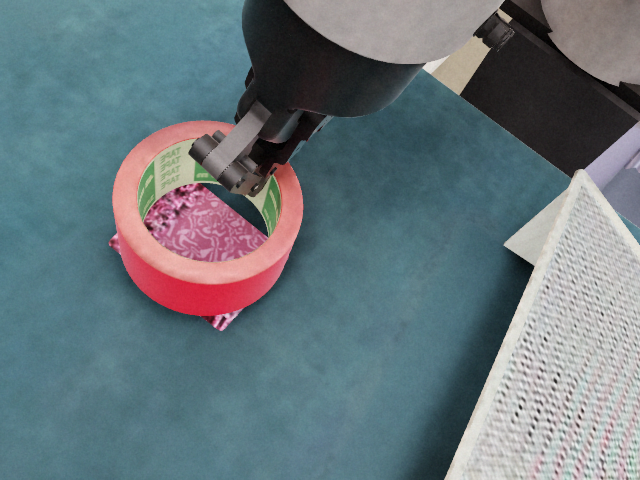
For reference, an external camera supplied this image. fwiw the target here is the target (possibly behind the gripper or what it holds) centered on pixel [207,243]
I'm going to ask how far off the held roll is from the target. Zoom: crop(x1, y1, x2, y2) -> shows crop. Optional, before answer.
crop(50, 100, 340, 390)
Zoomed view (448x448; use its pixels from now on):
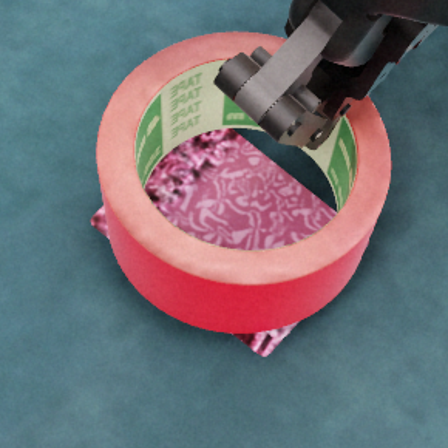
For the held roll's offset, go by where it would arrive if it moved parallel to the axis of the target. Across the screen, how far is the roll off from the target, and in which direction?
1.4 mm to the left
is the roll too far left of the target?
yes
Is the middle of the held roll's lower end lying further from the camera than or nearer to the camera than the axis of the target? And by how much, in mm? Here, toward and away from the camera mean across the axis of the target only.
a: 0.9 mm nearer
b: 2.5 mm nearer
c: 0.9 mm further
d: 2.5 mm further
d
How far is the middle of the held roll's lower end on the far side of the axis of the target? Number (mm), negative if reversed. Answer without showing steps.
2.5
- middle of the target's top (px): (243, 221)
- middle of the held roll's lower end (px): (241, 211)
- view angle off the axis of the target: 26°
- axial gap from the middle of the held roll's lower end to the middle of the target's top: 3.2 mm
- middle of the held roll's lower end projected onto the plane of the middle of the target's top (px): (240, 215)
